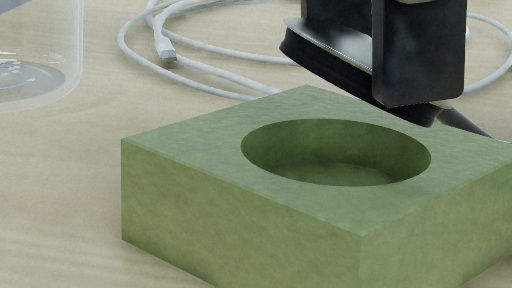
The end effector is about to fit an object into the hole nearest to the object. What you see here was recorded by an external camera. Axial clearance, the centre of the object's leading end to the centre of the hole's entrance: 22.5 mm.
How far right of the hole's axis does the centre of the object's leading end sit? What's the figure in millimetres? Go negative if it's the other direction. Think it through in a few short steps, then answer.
Leading end at [354, 87], hole at [335, 149]
Gap along the axis ≈ 22.5 mm
Pushed straight in, it lands at [348, 165]
Its miss has a component of 13.9 px right
Scale that way ≈ 3.54 px/mm
Offset = 13.9 / 3.54 = 3.9 mm
=> 3.9

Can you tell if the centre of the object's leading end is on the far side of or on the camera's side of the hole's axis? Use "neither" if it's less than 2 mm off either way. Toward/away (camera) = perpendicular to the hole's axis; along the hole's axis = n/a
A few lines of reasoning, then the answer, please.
Leading end at [354, 87], hole at [335, 149]
Gap along the axis ≈ 22.5 mm
Pushed straight in, it lands at [348, 165]
Its miss has a component of 14.6 px towards the camera
Scale that way ≈ 1.26 px/mm
Offset = 14.6 / 1.26 = 11.6 mm
=> Camera's side

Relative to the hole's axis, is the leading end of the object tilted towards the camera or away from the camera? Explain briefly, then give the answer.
If it were straight, the object would be seen about 73° from end-on
It's seen about 85° from end-on
Its upper end leans 85 - 73 = 12° away from the camera, so its leading end points towards the camera
=> Towards

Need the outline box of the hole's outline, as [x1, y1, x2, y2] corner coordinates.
[240, 118, 431, 186]

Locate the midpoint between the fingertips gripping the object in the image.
[373, 79]

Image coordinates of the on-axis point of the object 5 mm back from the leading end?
[363, 70]

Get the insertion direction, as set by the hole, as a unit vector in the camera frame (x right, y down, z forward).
[-0.04, 0.94, 0.35]

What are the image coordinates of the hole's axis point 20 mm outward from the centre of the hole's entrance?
[340, 83]
